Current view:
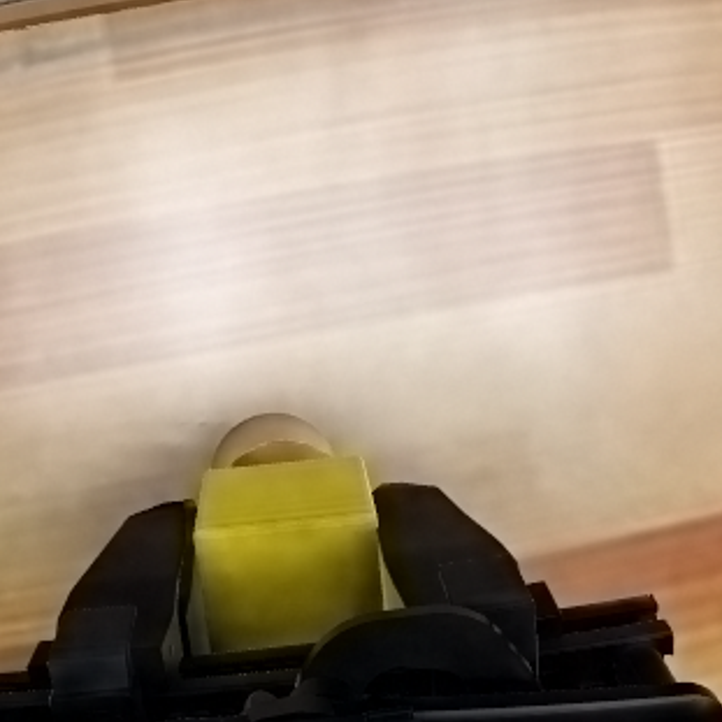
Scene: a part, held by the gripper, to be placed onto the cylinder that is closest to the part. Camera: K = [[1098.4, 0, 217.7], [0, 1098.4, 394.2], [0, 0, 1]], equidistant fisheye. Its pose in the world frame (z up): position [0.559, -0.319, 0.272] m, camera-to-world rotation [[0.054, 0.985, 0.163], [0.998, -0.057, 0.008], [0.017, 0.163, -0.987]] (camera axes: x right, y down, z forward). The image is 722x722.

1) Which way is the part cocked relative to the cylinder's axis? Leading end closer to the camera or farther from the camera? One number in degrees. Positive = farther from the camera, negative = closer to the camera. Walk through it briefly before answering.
If it were straight, the part would be seen about 18° from end-on
It's seen about 23° from end-on
Its rear end leans 23 - 18 = 5° farther from the camera, so its leading end points closer to the camera
Answer: -5
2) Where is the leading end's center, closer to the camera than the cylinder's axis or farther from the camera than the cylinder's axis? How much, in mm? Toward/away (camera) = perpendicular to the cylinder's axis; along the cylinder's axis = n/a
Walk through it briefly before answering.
Leading end at (290, 539), cylinder at (283, 511)
Gap along the axis ≈ 18.3 mm
Pushed straight on, it lands at (282, 511)
Its miss has a component of 0.5 px closer to the camera
Scale that way ≈ 4.99 px/mm
Offset = 0.5 / 4.99 = 0.1 mm
Answer: 0.1 mm closer
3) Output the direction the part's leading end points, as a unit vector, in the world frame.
[-0.10, 0.07, -0.99]
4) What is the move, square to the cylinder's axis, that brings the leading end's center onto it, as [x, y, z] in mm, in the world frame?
[0.1, 0.2, 0.0]
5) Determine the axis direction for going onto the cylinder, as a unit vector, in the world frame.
[0.00, 0.00, -1.00]
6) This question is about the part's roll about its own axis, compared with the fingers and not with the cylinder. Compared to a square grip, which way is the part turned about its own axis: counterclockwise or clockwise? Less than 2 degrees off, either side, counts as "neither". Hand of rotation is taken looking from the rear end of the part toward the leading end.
neither
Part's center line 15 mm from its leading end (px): (292, 574)
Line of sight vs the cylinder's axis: 16 degrees
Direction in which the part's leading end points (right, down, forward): [0.04, -0.26, 0.96]
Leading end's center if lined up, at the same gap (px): (291, 539)
